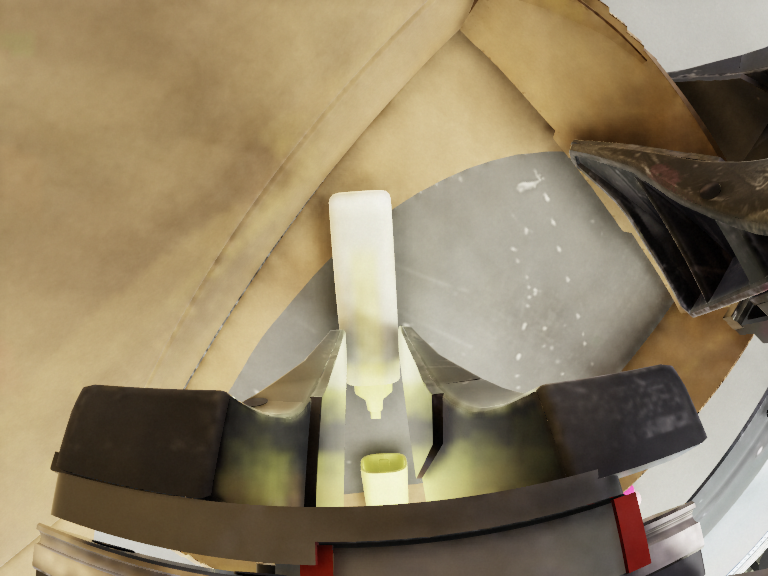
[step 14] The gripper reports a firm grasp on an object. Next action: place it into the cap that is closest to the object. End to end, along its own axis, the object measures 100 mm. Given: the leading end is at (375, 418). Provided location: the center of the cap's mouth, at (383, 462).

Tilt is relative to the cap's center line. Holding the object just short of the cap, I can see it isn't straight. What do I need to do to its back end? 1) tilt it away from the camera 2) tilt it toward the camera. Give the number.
1
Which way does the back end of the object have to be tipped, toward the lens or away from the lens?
Away from the lens
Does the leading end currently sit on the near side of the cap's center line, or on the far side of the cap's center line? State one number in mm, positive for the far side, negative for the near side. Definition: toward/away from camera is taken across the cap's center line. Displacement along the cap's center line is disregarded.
-2.9
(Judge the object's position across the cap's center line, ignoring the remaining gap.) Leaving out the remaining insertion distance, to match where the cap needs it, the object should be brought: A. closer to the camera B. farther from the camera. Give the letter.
B
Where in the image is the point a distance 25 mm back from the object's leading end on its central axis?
(372, 372)
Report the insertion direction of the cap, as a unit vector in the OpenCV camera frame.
[0.07, 0.96, 0.26]
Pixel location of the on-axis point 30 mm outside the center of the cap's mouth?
(379, 415)
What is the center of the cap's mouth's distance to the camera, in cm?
19.7 cm
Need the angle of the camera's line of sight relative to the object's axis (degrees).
52.4°
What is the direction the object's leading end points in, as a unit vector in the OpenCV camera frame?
[0.05, 0.95, 0.31]
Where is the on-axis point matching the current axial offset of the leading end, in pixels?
(379, 414)
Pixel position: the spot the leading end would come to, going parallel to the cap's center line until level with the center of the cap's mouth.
(380, 466)
